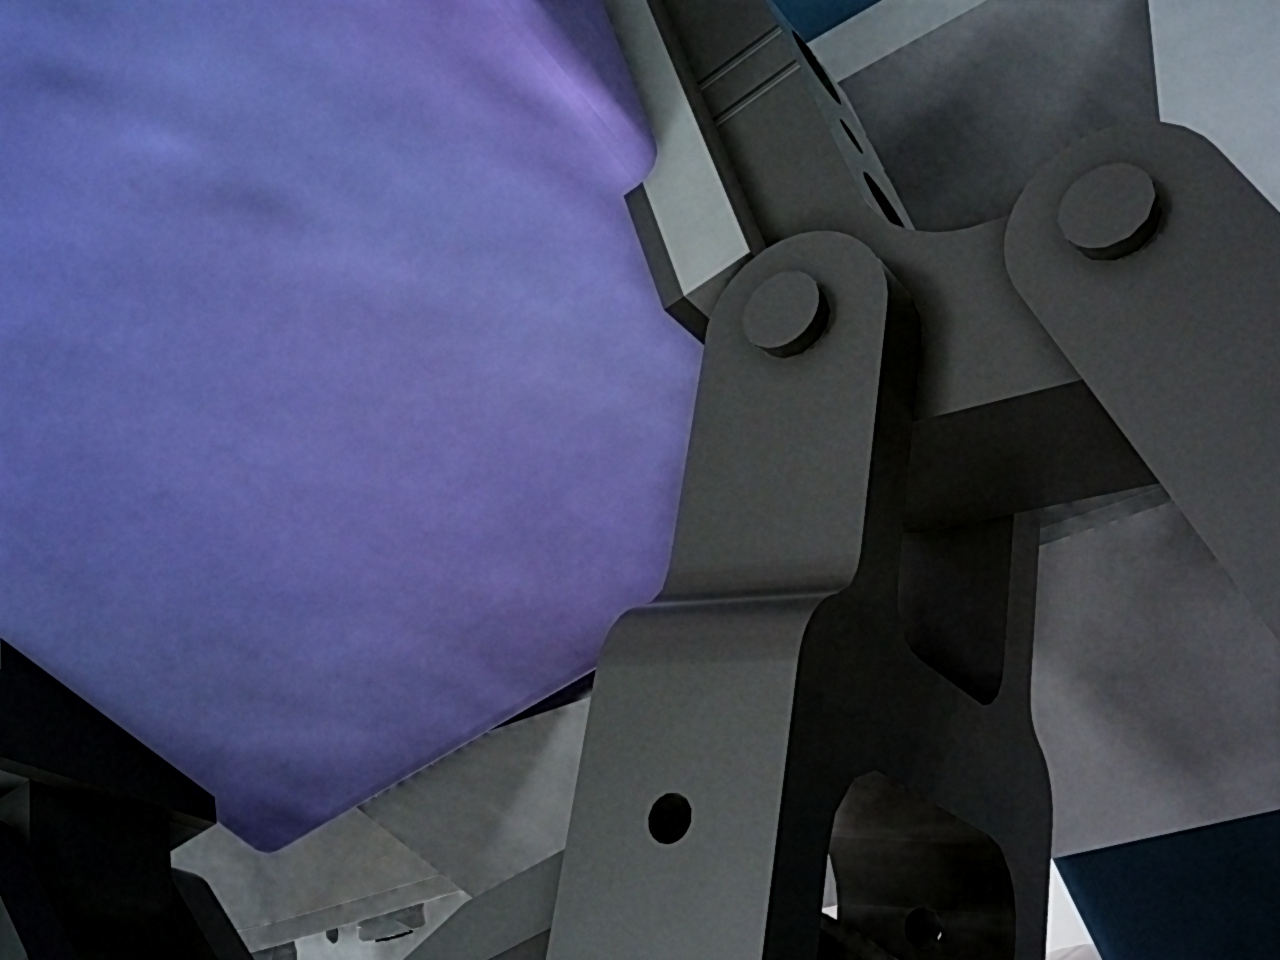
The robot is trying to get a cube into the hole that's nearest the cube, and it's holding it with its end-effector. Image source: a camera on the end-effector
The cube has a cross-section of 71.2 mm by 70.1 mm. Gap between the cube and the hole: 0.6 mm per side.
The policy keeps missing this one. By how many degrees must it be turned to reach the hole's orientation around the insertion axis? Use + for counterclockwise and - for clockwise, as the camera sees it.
-15°

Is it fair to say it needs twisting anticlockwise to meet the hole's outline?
No

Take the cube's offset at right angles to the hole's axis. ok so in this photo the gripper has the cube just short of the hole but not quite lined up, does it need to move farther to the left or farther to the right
farther to the right

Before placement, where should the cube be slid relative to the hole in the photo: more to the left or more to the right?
It should be slid more to the right.

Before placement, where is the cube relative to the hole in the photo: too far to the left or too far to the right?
It's too far to the left.
